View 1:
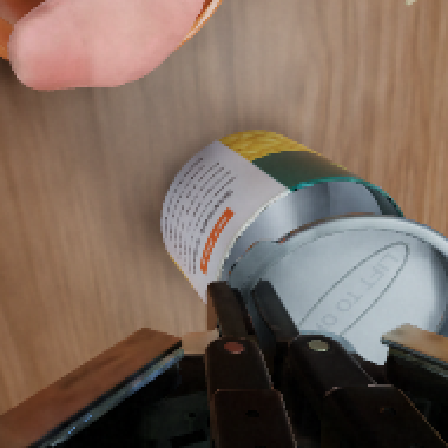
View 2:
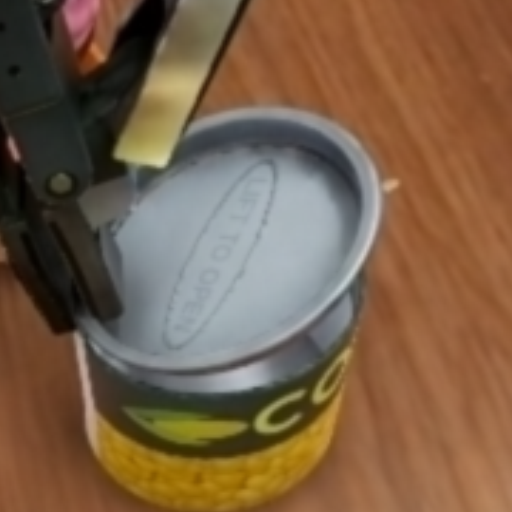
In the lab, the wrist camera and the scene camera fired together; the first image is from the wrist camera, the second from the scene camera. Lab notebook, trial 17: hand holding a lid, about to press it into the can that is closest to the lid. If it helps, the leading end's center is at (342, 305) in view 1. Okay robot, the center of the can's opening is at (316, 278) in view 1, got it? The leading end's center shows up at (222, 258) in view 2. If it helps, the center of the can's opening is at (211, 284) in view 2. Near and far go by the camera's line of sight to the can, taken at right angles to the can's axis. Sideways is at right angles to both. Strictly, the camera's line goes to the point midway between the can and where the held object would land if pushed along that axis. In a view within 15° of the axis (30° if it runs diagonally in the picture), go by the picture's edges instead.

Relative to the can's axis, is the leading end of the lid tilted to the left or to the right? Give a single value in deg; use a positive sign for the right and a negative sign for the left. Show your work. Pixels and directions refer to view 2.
Leading end at (222, 258)
10 mm back along its center line: (209, 233)
If it were straight, that would be at (224, 228)
The difference has a component of 14.6 px to the left
At about 4.92 px/mm, that's 14.6 / 4.92 = 3.0 mm
Its tail end leans asin(3.0 / 10) = 17° that way, so its leading end points to the right
Final answer: 17
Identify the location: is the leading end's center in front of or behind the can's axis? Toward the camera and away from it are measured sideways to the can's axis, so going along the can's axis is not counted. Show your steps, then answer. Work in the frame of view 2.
View 2: leading end at (222, 258), can at (211, 284)
View 1: leading end at (342, 305), can at (316, 278)
Let g be the gap along the axis, d the offset away from view 2's camera, and s the offset to the right in view 2
s ≈ 2.1 mm
In view 2 it looks 5.7 mm out along the axis: 0.64 g + 0.77 d = 5.7
In view 1 it looks 10.4 mm out along the axis: 0.67 g - 0.43 d + 0.61 s = 10.4
Solving: g = 12.0 mm, d = -2.5 mm
Final answer: in front
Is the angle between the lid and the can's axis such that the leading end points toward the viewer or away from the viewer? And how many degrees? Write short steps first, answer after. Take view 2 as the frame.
Leading end at (222, 258)
10 mm back along its center line: (209, 233)
If it were straight, that would be at (224, 228)
The difference has a component of 3.3 px toward the viewer
At about 3.49 px/mm, that's 3.3 / 3.49 = 0.9 mm
Its tail end leans asin(0.9 / 10) = 5° that way, so its leading end points away from the viewer
Final answer: 5° away
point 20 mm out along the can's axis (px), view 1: (353, 311)
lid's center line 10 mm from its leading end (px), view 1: (350, 325)
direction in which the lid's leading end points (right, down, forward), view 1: [0.08, -0.50, 0.86]
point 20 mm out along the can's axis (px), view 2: (213, 226)
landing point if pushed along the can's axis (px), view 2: (221, 292)
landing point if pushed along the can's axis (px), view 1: (320, 285)
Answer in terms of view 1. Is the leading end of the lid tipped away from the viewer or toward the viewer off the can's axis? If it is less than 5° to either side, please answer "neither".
away
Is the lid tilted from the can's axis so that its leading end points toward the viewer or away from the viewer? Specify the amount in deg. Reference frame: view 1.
11° away
